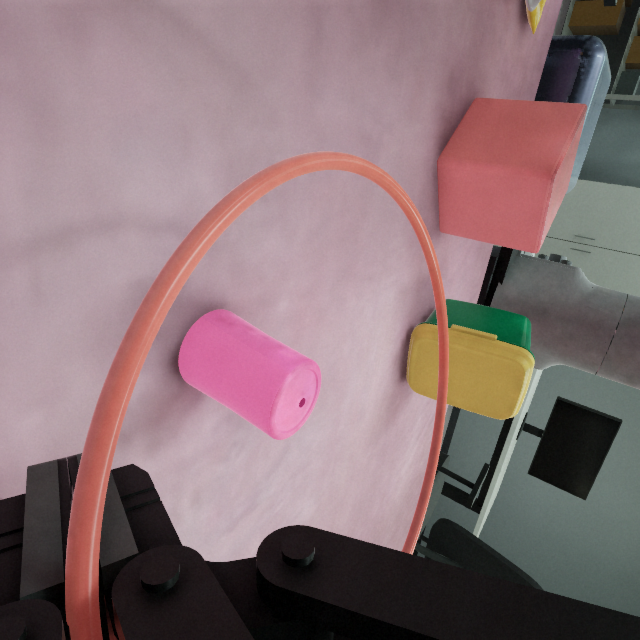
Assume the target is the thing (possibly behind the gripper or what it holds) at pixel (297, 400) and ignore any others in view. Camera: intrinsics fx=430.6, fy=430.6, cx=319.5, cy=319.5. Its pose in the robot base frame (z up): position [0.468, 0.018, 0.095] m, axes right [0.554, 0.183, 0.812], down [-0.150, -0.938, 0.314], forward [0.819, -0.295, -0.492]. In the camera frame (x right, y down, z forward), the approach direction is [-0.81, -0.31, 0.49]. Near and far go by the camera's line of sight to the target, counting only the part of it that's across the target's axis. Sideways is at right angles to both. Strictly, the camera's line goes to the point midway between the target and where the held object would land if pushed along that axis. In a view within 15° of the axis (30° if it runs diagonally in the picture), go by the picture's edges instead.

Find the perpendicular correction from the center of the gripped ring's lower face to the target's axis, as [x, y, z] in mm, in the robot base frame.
[11.2, -3.8, 0.0]
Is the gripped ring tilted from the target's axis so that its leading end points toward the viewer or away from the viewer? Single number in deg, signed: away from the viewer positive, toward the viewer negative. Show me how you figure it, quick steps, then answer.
Leading end at (346, 437)
10 mm back along its center line: (379, 446)
If it were straight, that would be at (378, 454)
The difference has a component of 1.6 px toward the viewer
At about 1.08 px/mm, that's 1.6 / 1.08 = 1.5 mm
Its tail end leans asin(1.5 / 10) = 9° that way, so its leading end points away from the viewer
So: 9
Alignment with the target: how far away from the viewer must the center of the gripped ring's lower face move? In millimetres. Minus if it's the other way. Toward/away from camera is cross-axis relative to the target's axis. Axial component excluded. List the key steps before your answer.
Leading end at (346, 437), target at (297, 400)
Gap along the axis ≈ 24.3 mm
Pushed straight on, it lands at (277, 400)
Its miss has a component of 17.9 px toward the viewer
Scale that way ≈ 1.56 px/mm
Offset = 17.9 / 1.56 = 11.5 mm
So: 11.5
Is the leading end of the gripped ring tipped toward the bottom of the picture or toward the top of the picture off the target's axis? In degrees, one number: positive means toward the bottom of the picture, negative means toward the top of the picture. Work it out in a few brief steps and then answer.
Leading end at (346, 437)
10 mm back along its center line: (379, 446)
If it were straight, that would be at (378, 454)
The difference has a component of 7.3 px toward the top of the picture
At about 3.96 px/mm, that's 7.3 / 3.96 = 1.8 mm
Its tail end leans asin(1.8 / 10) = 10° that way, so its leading end points toward the bottom of the picture
So: 10
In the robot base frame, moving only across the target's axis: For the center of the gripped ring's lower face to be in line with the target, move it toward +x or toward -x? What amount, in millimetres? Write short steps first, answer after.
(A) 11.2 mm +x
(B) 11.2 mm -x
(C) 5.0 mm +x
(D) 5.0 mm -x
Move toward the bottom of the picture ≈ -2.9 mm, along [-0.54, -0.84, 0.00]
Move away from the viewer ≈ 11.5 mm, along [0.84, -0.54, 0.00]
x: -2.9 × -0.54 + 11.5 × 0.84 = 11.2 mm
So: A
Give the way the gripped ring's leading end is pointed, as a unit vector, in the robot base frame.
[0.03, -0.24, -0.97]
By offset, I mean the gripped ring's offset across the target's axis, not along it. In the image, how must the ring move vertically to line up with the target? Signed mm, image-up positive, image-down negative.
+2.9 mm
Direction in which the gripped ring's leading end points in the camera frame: [-0.82, -0.09, 0.57]
